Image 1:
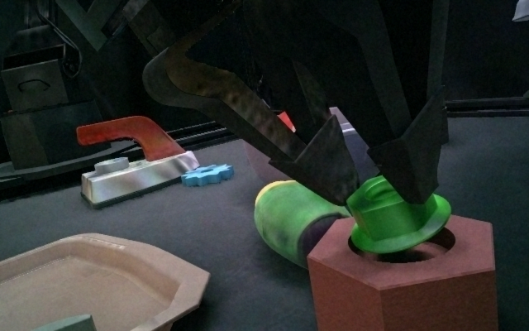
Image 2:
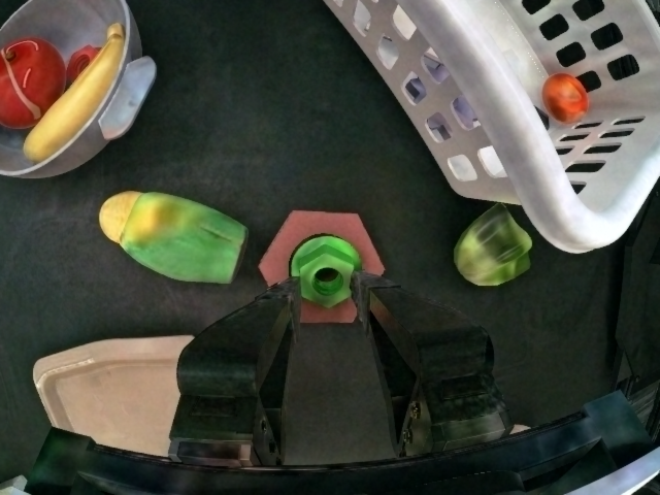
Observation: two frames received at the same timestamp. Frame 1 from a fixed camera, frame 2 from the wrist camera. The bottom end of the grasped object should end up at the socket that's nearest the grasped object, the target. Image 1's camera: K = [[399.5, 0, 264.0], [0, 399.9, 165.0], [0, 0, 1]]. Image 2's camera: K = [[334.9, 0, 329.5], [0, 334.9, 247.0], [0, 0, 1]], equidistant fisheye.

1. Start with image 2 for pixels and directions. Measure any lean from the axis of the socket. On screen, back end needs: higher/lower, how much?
Higher, 16°
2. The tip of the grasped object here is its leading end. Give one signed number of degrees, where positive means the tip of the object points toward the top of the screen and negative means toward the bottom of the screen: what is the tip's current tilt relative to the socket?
16
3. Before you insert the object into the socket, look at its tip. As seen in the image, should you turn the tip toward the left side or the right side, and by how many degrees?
The left side, 7 degrees
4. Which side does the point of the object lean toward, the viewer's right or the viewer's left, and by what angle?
The viewer's right, 7°
